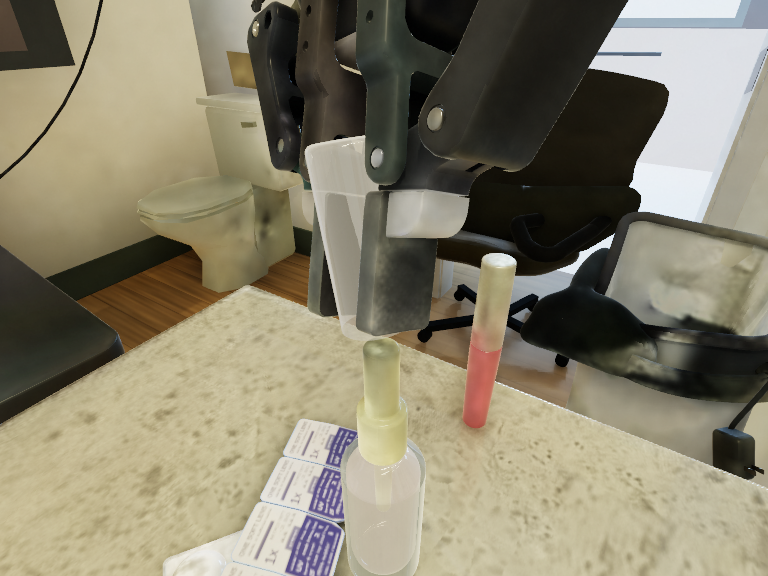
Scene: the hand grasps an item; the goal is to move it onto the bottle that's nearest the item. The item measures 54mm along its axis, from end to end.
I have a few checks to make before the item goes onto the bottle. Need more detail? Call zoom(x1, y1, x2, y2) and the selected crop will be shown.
zoom(280, 140, 520, 380)
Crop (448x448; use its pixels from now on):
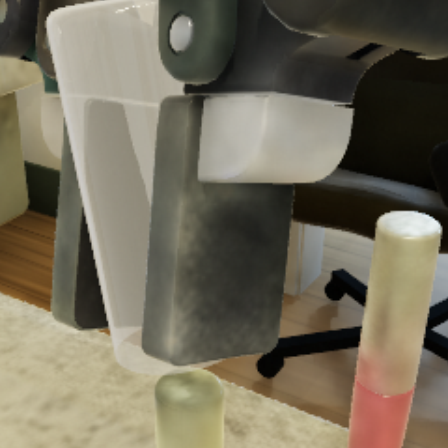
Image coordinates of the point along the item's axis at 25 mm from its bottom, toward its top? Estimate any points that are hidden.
x=153, y=198
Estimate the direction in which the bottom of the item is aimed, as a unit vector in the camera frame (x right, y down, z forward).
[0.15, 0.92, 0.35]
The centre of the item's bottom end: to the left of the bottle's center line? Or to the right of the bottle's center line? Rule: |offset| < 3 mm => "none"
none
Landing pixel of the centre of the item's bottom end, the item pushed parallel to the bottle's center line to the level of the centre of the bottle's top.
x=179, y=389
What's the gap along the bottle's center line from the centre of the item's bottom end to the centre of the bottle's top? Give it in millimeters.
10 mm
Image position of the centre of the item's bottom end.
x=179, y=343
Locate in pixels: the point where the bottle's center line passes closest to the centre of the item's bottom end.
x=188, y=340
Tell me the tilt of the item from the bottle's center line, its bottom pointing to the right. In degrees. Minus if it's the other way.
8
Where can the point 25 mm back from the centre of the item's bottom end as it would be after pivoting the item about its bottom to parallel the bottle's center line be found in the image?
x=177, y=206
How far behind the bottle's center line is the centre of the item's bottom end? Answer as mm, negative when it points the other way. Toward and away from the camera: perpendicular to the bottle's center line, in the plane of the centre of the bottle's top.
-1
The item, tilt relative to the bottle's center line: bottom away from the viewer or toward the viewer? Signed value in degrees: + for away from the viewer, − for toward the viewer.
-10
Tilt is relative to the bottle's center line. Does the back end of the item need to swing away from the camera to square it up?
No
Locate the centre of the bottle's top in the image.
x=189, y=385
